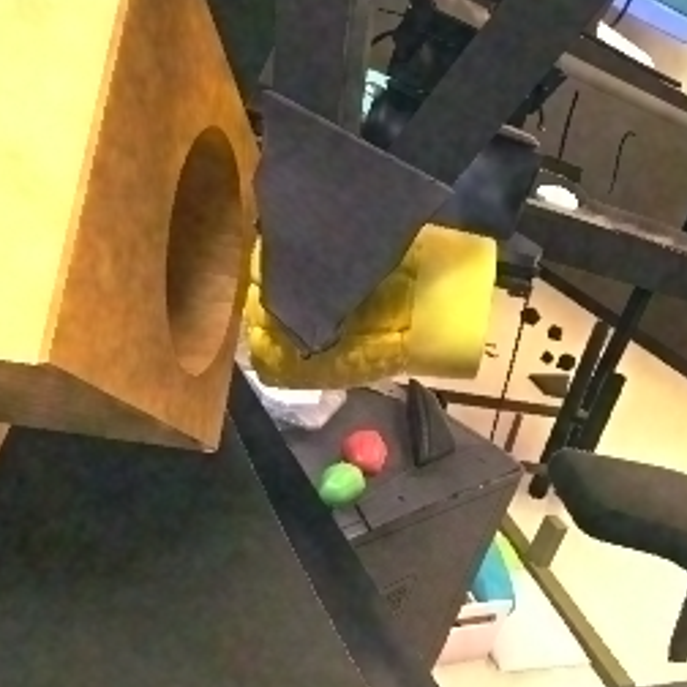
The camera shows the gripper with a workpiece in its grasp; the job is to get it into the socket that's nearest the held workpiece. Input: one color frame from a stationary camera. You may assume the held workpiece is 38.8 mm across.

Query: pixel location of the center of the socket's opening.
[209, 254]

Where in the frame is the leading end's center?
[270, 279]

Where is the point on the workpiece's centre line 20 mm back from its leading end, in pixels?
[381, 295]

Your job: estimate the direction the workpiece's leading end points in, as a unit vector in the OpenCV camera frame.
[-0.99, -0.13, -0.08]

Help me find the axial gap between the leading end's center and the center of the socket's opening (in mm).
8

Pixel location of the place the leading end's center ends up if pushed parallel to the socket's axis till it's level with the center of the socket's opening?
[224, 271]

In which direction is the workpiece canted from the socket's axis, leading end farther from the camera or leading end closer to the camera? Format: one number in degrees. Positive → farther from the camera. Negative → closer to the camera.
0

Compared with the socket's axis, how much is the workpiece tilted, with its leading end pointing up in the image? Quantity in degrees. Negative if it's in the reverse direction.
-1

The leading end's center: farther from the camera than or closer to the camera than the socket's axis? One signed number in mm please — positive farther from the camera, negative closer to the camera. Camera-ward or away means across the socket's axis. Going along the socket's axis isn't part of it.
+10

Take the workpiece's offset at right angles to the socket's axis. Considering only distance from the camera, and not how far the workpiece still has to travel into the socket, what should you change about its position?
Move it closer to the camera
